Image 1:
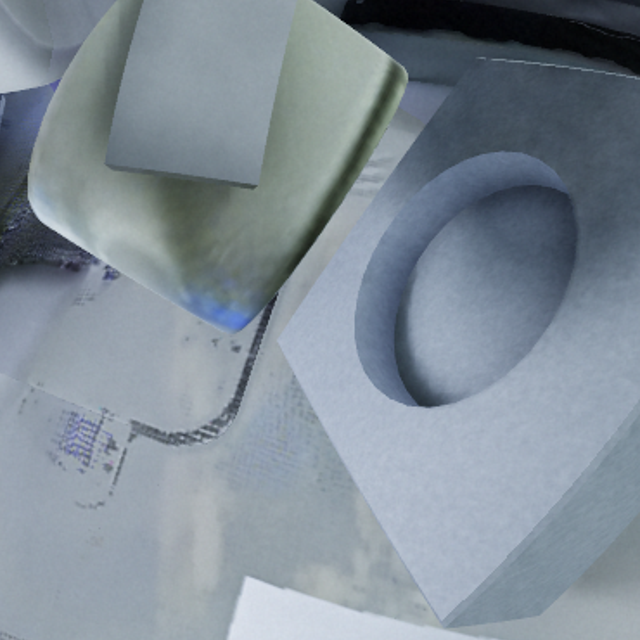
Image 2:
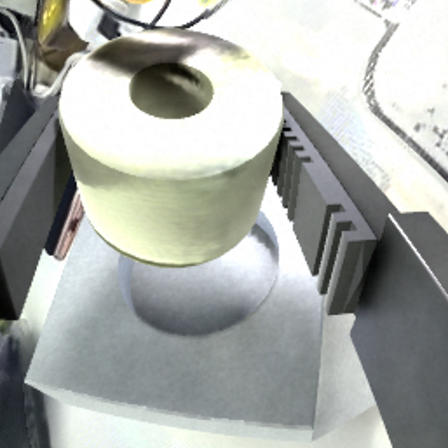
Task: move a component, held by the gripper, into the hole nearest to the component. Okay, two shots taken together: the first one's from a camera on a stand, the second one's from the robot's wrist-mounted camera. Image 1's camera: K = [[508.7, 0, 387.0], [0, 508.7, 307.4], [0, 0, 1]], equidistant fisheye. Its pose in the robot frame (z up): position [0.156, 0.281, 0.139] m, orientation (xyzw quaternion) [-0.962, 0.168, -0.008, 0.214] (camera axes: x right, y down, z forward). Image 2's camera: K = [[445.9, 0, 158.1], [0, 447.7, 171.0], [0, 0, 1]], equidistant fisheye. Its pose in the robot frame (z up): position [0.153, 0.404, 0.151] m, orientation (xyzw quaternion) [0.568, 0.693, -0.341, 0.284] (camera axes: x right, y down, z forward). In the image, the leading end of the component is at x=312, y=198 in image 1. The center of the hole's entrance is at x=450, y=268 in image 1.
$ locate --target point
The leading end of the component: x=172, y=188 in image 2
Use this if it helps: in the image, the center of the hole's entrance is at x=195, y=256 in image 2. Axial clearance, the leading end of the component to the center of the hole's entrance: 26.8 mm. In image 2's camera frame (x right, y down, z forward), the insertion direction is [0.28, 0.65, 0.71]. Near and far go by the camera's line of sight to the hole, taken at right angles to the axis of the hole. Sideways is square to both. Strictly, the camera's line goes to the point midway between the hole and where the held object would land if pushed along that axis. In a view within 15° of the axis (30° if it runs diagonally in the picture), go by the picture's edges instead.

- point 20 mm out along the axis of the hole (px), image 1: x=361, y=205
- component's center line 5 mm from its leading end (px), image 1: x=281, y=178
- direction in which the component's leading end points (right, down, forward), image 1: [0.79, 0.50, 0.37]
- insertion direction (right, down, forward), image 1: [0.70, 0.39, 0.60]
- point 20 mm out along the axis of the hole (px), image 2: x=177, y=215
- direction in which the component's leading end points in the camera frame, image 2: [0.02, 0.63, 0.78]
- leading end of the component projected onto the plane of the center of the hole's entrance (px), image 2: x=196, y=247
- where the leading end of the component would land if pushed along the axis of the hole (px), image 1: x=440, y=283
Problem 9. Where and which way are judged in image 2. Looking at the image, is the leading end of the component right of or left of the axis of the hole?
right
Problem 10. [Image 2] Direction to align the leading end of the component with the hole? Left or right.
left
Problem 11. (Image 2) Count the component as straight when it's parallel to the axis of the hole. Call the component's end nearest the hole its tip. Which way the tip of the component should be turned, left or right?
It should be turned to the right.
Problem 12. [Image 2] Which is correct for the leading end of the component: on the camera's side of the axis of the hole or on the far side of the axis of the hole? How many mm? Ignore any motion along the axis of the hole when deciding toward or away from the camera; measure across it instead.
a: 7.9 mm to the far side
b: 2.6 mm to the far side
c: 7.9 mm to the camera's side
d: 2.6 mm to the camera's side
b
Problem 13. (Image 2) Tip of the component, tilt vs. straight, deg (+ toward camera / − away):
-8°
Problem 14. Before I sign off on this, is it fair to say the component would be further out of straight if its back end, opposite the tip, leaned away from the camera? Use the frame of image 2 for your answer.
No
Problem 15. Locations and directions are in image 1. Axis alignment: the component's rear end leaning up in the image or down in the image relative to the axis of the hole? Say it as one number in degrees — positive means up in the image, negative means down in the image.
0
